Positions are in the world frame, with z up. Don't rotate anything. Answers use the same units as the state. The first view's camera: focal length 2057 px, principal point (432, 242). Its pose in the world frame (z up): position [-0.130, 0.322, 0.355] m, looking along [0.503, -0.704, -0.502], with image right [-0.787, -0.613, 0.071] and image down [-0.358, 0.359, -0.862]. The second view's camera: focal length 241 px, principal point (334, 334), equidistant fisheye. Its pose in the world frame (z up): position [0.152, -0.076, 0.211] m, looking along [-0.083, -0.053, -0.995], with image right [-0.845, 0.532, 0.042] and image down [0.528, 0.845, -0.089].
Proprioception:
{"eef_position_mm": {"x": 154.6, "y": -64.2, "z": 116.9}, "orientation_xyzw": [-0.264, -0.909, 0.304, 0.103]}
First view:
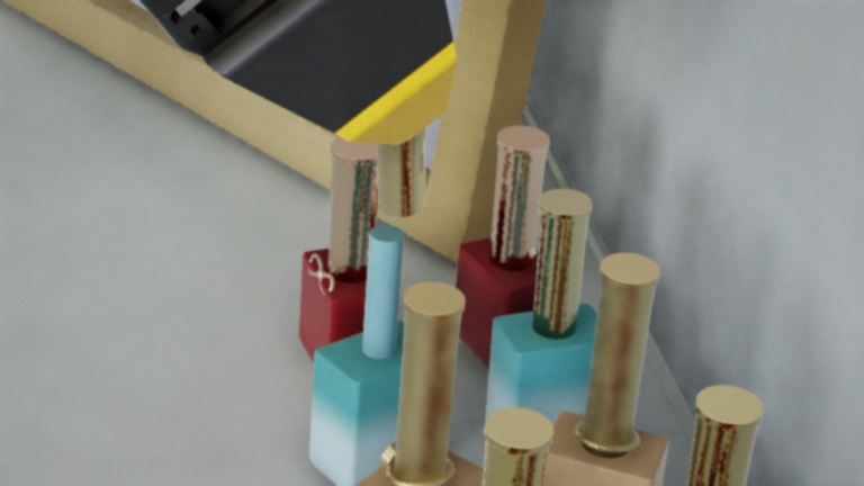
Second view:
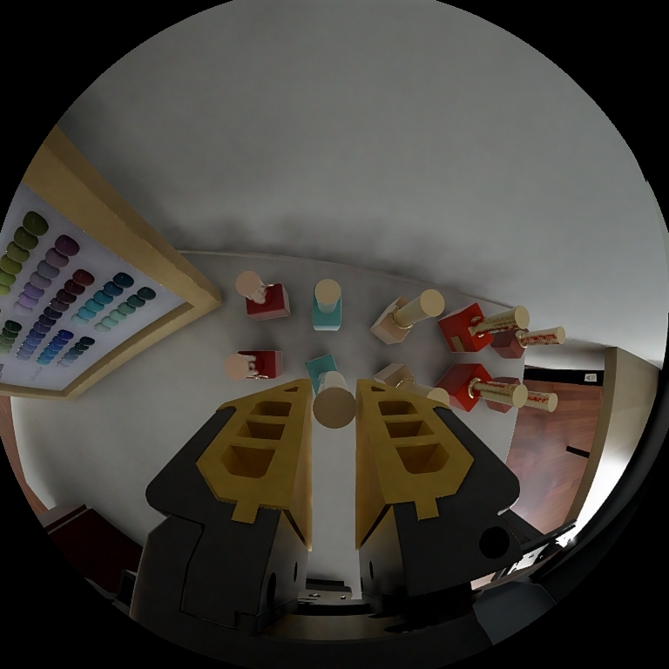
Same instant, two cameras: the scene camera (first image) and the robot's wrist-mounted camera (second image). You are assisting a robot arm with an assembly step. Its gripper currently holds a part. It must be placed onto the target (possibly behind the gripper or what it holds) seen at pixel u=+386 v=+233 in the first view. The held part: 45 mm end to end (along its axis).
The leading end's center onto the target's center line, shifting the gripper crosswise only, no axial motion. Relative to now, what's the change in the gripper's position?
{"x": 4.5, "y": -0.1, "z": 0.0}
